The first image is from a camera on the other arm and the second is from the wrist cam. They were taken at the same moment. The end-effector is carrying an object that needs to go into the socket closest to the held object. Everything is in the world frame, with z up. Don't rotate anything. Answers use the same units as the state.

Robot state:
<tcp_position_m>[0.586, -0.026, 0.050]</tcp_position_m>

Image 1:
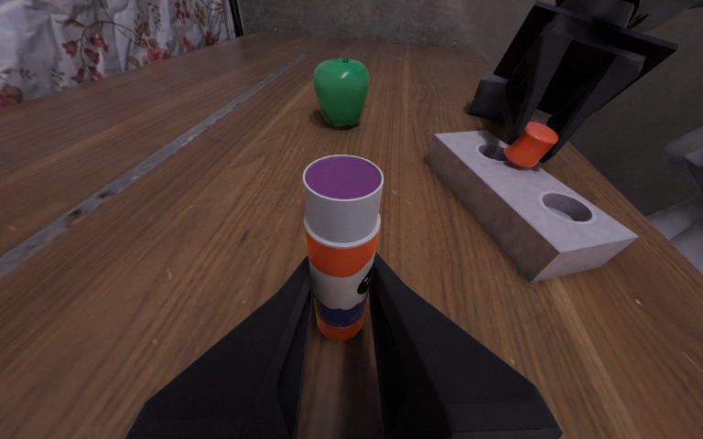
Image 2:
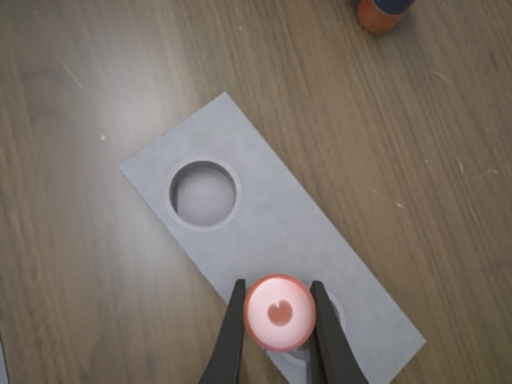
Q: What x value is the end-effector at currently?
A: 0.586 m
